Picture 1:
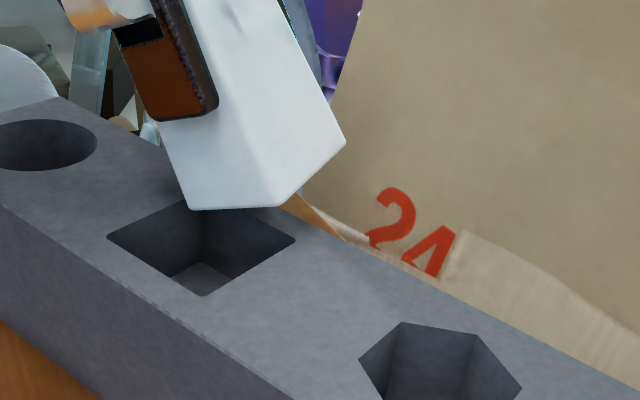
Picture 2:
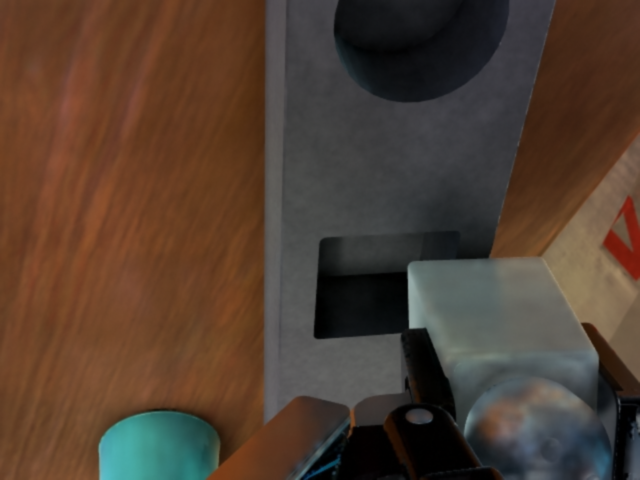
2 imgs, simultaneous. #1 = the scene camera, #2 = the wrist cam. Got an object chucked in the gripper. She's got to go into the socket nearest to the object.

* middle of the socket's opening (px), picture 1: (202, 238)
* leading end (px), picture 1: (269, 177)
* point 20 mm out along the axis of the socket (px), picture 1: (205, 174)
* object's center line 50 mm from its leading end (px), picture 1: (195, 10)
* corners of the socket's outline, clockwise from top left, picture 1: (103, 236), (203, 190), (298, 240), (202, 298)
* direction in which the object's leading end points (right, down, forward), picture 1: [0.35, 0.85, 0.38]
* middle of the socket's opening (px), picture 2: (384, 287)
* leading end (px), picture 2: (475, 321)
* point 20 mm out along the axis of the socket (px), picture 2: (400, 341)
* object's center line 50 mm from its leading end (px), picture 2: (515, 408)
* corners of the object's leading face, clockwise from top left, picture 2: (407, 260), (543, 255), (541, 380), (410, 384)
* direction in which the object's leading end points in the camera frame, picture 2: [0.05, -0.24, 0.97]
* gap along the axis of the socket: 12 mm
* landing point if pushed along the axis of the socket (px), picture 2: (462, 290)
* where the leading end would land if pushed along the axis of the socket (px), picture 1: (266, 213)
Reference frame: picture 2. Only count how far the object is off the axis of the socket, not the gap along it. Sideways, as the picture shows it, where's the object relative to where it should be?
Too far right
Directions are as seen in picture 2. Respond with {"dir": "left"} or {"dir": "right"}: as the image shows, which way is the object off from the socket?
{"dir": "right"}
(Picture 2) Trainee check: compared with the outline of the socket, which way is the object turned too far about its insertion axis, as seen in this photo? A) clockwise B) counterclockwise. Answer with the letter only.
B
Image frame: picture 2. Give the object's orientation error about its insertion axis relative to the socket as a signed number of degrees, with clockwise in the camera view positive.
-5°
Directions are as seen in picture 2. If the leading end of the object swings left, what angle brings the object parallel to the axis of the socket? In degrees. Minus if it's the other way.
1
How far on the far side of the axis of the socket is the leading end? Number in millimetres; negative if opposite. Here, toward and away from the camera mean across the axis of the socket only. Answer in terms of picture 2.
12
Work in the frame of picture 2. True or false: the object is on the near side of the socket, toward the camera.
False
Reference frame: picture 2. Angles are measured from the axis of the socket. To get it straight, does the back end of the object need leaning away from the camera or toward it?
Away from the camera
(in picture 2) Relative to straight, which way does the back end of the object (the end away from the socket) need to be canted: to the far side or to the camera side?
Far side
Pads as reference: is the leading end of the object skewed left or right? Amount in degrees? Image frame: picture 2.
0 degrees
